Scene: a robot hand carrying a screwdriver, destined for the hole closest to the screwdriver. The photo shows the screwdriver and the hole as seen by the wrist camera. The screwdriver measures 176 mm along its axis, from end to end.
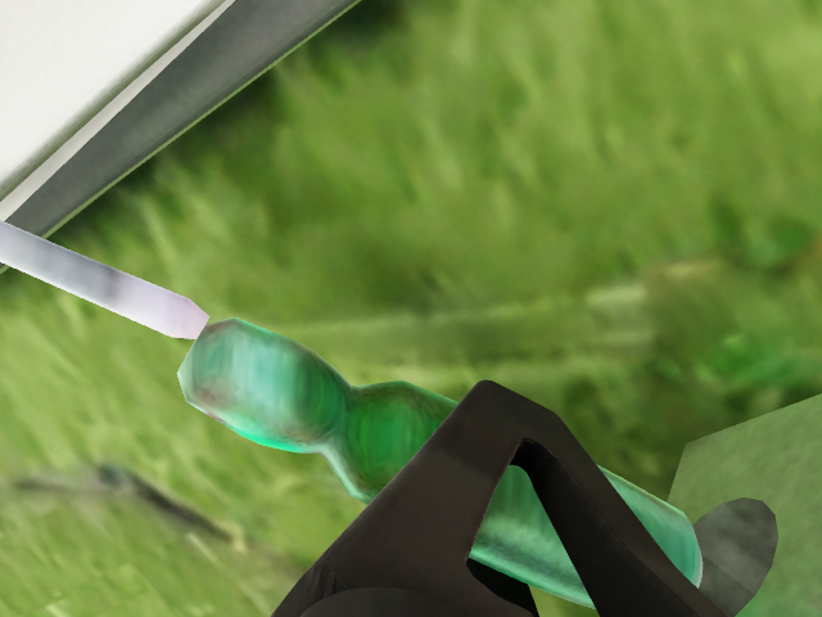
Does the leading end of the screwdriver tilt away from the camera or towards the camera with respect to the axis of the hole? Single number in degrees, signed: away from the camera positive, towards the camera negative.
2
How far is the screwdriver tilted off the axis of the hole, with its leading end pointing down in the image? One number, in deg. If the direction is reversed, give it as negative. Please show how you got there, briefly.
Leading end at [682, 579]
50 mm back along its center line: [399, 450]
If it were straight, that would be at [433, 390]
The difference has a component of 67.6 px down in the image
At about 6.81 px/mm, that's 67.6 / 6.81 = 9.9 mm
Its tail end leans asin(9.9 / 50) = 11° that way, so its leading end points up in the image
Answer: -11
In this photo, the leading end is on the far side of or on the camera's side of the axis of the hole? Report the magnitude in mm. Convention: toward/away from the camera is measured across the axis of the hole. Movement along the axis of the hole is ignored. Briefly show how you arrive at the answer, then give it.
Leading end at [682, 579], hole at [715, 563]
Gap along the axis ≈ 4.7 mm
Pushed straight in, it lands at [704, 596]
Its miss has a component of 10.6 px towards the camera
Scale that way ≈ 3.79 px/mm
Offset = 10.6 / 3.79 = 2.8 mm
Answer: Camera's side, 2.8 mm
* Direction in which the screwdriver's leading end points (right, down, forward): [0.88, 0.43, 0.17]
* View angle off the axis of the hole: 57°
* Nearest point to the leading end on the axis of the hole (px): [694, 546]
